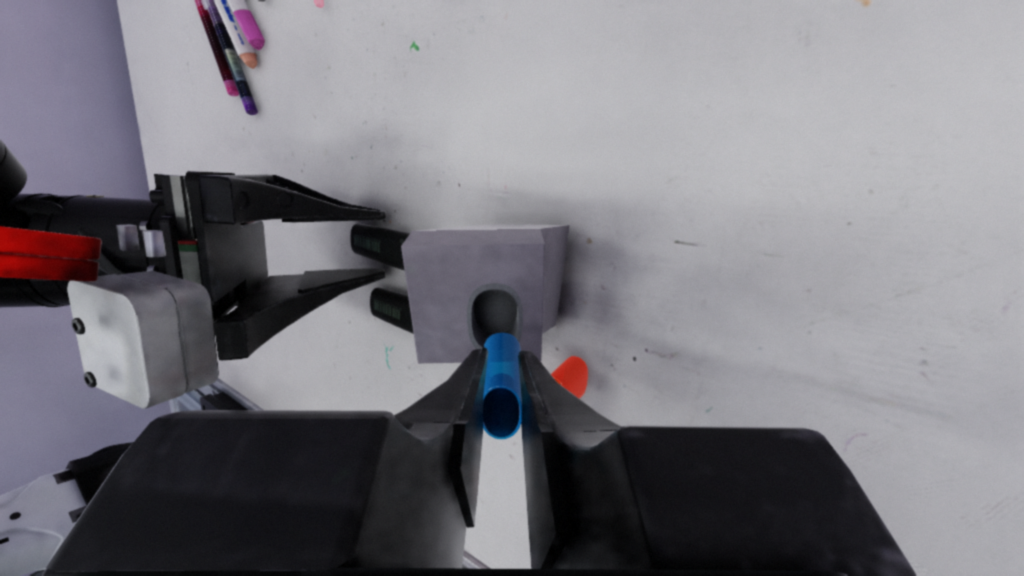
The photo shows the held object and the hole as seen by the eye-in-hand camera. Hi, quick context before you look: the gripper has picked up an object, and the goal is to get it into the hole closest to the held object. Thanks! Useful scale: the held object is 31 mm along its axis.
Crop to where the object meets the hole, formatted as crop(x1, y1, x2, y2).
crop(400, 230, 610, 440)
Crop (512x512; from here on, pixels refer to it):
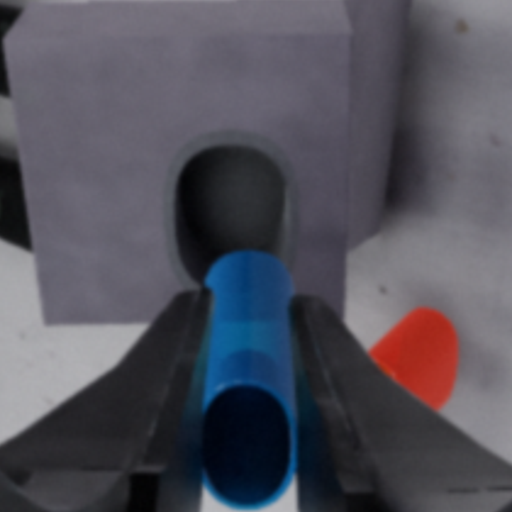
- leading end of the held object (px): [249, 314]
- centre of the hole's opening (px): [231, 221]
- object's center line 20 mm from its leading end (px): [247, 395]
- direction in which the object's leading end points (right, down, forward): [-0.01, -0.47, 0.88]
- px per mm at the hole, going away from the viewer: 4.5
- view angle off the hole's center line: 31 degrees
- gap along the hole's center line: 21.8 mm
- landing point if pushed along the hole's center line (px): [249, 247]

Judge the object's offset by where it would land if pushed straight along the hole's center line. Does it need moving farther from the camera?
No.

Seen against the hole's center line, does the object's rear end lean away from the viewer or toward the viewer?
away

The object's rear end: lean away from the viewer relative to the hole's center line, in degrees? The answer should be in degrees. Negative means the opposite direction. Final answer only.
+2

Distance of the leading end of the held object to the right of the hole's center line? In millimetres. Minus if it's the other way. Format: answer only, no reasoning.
+3.4

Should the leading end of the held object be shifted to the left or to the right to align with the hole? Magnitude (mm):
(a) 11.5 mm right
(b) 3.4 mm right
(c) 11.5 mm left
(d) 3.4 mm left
d
